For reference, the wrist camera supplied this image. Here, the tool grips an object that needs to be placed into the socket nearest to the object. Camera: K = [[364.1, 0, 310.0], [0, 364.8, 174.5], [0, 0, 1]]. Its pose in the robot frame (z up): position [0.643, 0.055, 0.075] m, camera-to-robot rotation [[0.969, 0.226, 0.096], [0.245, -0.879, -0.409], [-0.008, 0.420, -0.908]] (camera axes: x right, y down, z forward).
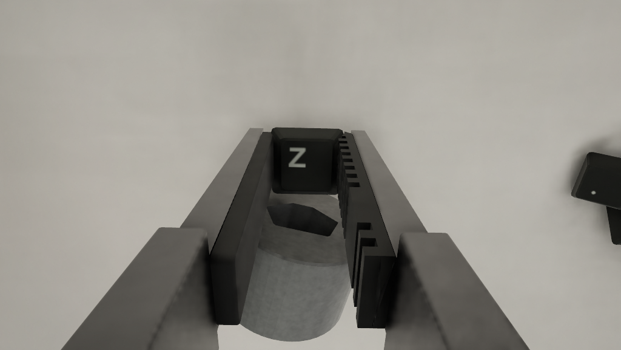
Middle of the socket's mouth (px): (302, 217)
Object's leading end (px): (305, 196)
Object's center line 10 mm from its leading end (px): (306, 161)
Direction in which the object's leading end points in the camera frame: [-0.02, 0.92, 0.39]
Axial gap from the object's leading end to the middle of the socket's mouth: 2.8 mm
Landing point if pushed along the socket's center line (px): (303, 205)
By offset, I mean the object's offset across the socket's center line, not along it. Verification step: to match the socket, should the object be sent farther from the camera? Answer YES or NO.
NO
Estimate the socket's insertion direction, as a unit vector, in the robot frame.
[0.00, -1.00, 0.00]
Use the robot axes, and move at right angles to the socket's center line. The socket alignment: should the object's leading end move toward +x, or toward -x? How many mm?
0.1 mm -x
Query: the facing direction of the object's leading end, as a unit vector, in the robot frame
[0.22, -0.97, 0.04]
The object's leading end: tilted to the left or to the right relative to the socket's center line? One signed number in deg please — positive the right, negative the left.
13
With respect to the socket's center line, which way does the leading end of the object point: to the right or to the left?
Right
